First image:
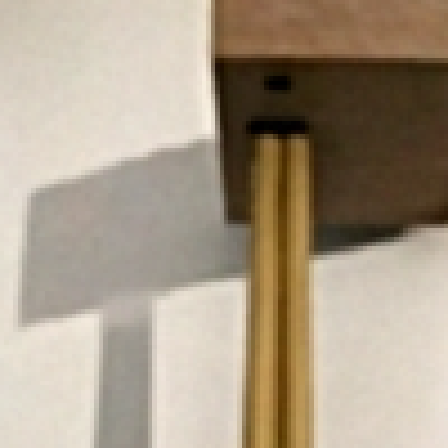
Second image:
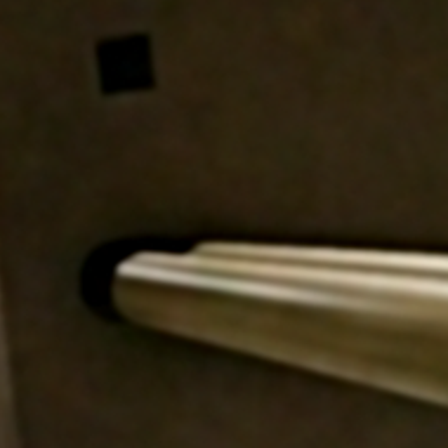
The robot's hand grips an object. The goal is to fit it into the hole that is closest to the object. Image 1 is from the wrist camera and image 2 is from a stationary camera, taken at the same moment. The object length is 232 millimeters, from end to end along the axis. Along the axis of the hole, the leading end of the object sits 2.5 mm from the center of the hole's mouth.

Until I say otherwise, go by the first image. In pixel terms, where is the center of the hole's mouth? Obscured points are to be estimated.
(277, 127)
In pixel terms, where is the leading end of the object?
(281, 140)
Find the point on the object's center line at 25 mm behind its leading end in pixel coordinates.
(279, 257)
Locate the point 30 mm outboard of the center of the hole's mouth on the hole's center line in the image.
(277, 267)
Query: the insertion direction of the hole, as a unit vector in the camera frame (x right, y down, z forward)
[0.00, -0.98, 0.21]
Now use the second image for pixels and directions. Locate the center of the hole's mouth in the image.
(153, 276)
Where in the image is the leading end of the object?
(174, 283)
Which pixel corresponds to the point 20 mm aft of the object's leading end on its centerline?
(279, 299)
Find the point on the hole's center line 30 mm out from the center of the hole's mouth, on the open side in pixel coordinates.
(317, 288)
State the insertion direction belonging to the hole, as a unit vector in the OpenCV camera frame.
[-0.30, 0.04, 0.95]
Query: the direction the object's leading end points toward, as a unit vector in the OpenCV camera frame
[-0.30, 0.02, 0.95]
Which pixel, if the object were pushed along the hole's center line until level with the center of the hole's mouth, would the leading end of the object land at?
(162, 282)
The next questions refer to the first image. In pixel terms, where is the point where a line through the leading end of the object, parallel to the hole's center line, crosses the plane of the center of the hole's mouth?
(281, 129)
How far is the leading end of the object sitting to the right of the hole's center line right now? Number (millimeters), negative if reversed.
0.7
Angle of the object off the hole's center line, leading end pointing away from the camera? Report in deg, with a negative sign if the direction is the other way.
-1
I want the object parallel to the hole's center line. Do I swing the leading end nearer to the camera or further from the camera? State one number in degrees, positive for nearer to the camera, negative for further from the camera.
-1
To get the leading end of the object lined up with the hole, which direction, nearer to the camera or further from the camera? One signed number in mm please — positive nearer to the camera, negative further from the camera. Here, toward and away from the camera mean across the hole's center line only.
0.6
